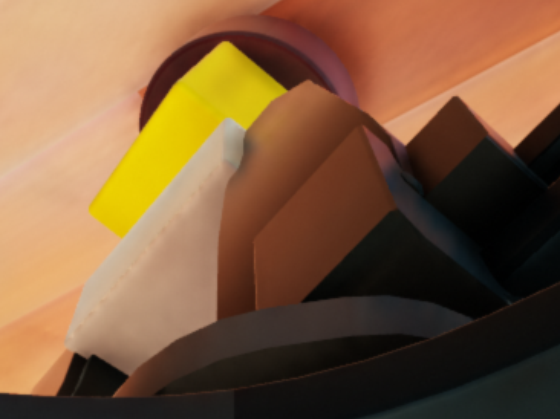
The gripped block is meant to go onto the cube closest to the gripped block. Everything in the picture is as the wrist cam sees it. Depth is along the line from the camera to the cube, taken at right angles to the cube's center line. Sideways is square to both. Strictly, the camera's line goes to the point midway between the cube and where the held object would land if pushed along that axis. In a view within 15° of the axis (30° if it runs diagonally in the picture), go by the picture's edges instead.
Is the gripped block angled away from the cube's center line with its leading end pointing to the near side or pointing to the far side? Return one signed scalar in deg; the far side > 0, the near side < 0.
+7
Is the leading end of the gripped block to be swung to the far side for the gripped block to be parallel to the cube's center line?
No
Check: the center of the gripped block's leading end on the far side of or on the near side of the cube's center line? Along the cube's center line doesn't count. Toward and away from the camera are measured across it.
Near side
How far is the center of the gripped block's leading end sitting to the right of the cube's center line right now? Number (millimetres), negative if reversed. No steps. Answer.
+10
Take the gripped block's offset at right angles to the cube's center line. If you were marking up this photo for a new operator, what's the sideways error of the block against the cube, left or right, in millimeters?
Right, 10 mm
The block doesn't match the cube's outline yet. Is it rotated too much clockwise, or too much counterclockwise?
It's rotated too much clockwise.
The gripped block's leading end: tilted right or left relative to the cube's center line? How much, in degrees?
Left, 11°
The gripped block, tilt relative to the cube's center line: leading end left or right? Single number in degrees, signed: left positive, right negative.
+11
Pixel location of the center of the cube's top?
(201, 207)
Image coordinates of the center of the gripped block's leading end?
(243, 271)
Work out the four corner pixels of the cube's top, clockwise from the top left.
(176, 78), (328, 201), (221, 318), (82, 212)
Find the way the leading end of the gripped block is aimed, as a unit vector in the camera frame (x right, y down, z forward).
[-0.05, -0.50, 0.87]
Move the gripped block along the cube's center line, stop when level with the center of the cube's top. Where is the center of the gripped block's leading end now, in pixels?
(283, 192)
